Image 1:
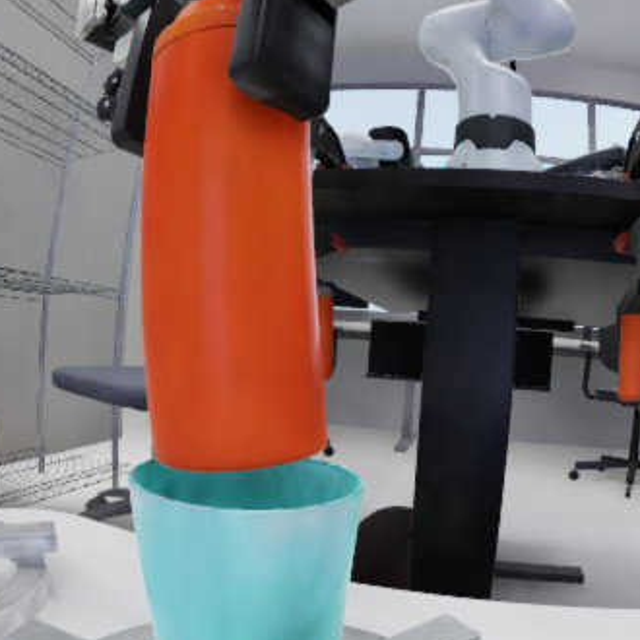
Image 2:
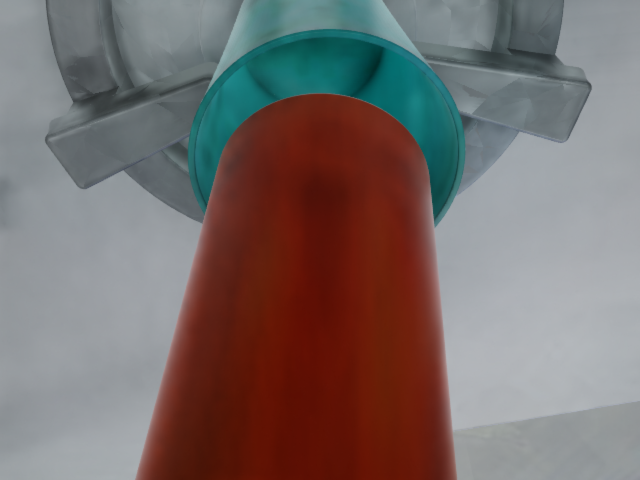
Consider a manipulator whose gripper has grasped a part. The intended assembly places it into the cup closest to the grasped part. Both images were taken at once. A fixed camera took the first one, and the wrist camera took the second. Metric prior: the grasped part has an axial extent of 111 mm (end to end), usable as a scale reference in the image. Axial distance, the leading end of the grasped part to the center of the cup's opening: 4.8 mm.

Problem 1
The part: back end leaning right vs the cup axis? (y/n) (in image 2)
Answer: No
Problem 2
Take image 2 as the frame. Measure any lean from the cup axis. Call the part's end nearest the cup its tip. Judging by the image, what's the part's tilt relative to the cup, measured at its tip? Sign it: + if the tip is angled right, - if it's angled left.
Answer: 6°
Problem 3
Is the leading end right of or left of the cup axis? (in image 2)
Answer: Left
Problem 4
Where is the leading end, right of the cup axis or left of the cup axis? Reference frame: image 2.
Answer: Left
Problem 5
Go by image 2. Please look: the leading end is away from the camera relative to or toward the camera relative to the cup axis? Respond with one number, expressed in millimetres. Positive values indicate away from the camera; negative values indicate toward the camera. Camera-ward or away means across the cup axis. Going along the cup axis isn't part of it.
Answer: 0.6
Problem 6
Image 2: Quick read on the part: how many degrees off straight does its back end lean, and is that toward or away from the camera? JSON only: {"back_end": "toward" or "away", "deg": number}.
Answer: {"back_end": "away", "deg": 4}
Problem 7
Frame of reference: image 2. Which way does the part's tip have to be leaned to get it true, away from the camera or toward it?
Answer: Away
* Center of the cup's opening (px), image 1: (246, 475)
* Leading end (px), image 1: (241, 452)
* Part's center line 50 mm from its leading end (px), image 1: (230, 206)
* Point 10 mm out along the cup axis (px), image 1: (247, 427)
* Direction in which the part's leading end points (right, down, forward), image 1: [0.04, 0.99, 0.10]
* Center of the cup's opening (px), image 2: (327, 167)
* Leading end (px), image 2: (323, 184)
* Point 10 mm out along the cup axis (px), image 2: (330, 196)
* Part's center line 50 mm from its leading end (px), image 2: (302, 431)
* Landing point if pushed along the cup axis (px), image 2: (321, 170)
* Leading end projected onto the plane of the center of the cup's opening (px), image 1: (240, 475)
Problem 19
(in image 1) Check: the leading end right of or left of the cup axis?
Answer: Left
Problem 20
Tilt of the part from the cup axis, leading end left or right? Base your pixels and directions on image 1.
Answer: Right
